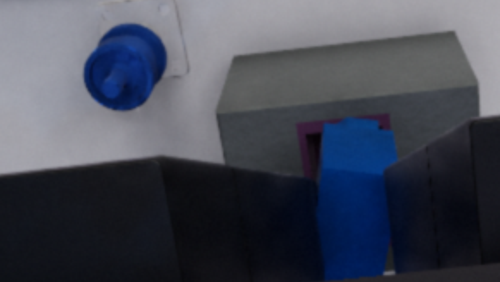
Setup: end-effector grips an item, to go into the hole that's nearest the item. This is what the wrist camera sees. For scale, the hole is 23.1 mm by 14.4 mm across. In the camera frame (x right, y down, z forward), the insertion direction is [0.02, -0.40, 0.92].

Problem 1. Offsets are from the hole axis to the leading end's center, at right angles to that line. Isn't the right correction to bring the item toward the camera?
No
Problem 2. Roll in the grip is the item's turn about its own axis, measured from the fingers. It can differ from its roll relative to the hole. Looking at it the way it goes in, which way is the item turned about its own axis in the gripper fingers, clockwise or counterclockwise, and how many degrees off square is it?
15° clockwise
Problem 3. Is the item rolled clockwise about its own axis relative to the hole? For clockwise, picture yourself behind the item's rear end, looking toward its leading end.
yes
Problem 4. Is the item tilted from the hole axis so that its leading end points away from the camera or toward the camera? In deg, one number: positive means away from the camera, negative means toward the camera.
-1
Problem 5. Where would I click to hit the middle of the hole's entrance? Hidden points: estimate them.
[350, 185]
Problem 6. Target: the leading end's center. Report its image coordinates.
[350, 159]
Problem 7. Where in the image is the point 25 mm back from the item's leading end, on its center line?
[352, 227]
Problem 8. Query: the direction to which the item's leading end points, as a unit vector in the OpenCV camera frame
[0.03, -0.41, 0.91]
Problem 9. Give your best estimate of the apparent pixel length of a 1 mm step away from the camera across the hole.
4.7
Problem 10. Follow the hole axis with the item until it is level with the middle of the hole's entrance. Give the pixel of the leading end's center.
[349, 152]
